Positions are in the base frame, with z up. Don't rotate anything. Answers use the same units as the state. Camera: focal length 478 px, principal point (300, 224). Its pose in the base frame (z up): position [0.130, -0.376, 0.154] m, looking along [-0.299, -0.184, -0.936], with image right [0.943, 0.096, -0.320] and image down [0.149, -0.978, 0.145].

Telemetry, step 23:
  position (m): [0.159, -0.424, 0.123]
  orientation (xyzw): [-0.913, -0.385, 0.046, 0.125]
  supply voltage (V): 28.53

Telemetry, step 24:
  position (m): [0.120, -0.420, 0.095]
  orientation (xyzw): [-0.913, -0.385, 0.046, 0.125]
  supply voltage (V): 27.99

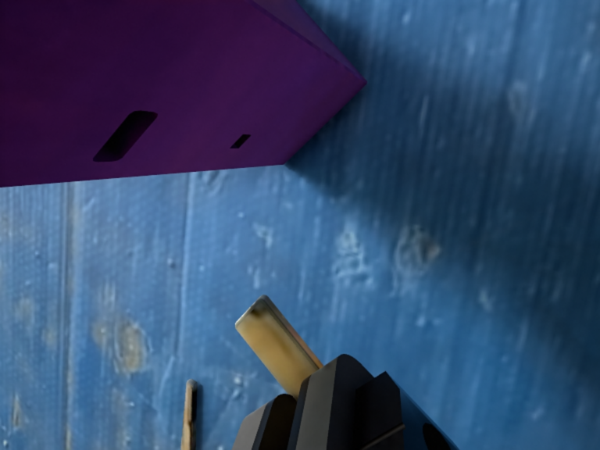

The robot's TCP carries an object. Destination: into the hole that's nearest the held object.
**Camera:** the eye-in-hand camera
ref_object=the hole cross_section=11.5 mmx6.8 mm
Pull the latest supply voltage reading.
27.99 V
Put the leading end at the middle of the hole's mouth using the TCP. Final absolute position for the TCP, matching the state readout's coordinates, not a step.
[0.098, -0.396, 0.096]
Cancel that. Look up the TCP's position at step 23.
[0.159, -0.424, 0.123]
